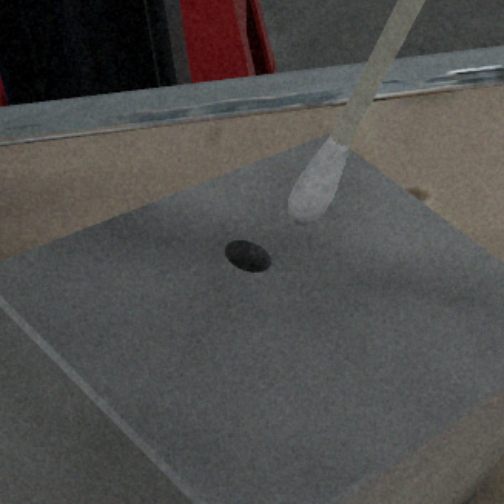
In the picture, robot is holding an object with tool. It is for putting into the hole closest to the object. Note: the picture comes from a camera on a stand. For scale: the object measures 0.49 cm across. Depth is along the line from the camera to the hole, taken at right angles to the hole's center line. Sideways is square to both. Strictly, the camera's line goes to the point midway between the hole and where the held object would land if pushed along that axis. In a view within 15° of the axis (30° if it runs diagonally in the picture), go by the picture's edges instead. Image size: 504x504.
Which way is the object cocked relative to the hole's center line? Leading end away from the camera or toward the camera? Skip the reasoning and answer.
away
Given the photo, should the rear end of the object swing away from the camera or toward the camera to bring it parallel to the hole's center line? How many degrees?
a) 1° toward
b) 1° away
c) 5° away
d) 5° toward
c
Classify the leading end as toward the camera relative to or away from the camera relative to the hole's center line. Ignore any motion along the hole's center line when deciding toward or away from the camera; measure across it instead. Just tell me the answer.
away
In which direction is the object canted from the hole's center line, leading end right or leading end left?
left
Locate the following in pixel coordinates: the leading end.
(298, 222)
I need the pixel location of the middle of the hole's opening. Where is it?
(247, 256)
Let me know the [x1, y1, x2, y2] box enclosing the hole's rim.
[224, 240, 271, 272]
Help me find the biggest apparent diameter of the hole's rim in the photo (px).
48 px
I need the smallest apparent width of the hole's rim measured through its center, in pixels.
29 px
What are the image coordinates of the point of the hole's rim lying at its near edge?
(241, 269)
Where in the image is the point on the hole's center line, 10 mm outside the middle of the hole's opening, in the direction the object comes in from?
(272, 195)
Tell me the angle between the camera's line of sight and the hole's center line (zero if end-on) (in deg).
53°
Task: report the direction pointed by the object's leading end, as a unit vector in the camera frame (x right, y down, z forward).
[-0.23, 0.64, 0.73]
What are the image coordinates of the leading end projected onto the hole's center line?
(262, 220)
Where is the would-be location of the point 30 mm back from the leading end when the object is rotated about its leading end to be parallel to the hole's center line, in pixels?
(387, 10)
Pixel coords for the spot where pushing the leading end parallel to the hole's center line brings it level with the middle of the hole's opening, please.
(282, 258)
